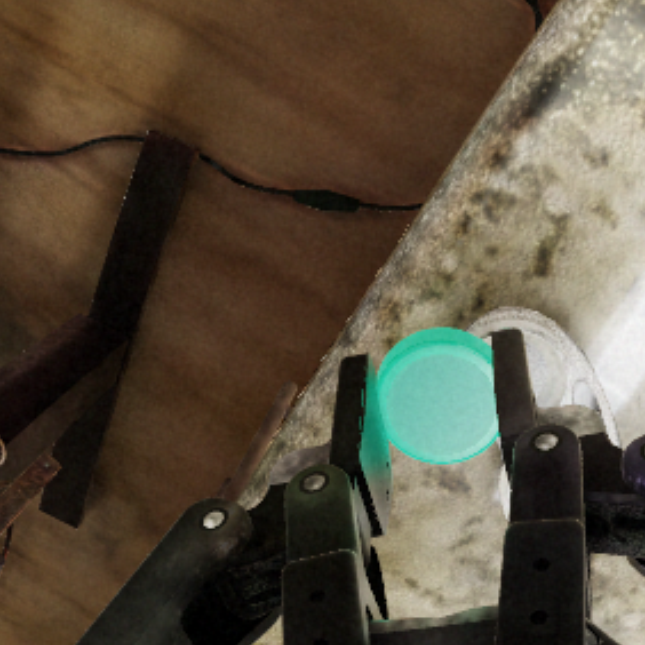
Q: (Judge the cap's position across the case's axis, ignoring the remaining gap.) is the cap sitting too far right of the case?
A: no

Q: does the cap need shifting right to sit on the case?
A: yes
